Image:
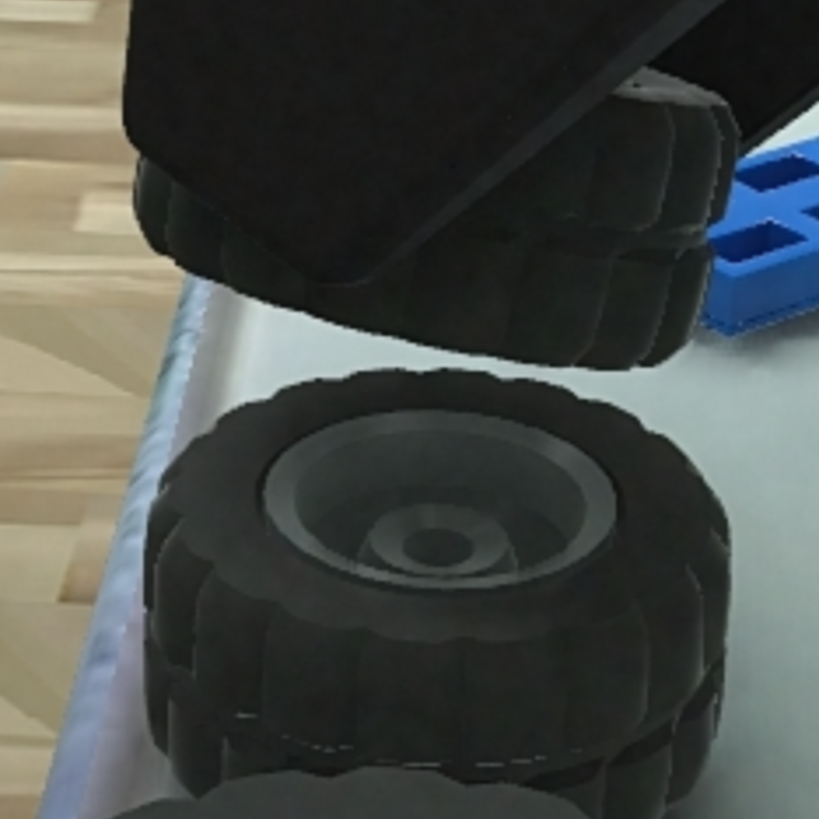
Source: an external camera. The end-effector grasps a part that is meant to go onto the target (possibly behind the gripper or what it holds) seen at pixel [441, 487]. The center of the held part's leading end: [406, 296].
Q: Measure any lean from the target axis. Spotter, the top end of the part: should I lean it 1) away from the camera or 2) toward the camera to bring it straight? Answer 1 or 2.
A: 2
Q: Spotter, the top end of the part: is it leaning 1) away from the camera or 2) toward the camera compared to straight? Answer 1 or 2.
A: 1
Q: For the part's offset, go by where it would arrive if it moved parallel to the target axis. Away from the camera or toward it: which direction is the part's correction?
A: Toward the camera.
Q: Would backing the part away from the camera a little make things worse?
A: Yes
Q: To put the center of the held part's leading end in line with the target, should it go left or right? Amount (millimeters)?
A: right, 2.2 mm
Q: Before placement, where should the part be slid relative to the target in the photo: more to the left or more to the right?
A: It should be slid more to the right.
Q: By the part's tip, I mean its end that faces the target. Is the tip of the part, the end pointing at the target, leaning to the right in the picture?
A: No
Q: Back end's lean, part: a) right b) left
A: a
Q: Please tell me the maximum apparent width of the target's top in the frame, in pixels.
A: 564 px
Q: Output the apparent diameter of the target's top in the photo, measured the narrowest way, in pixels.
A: 283 px
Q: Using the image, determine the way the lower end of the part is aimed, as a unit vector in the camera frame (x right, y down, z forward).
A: [-0.22, 0.98, 0.01]
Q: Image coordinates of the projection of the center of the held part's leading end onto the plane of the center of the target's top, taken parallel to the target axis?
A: [400, 442]
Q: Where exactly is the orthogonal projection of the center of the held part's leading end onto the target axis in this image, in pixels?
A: [447, 337]
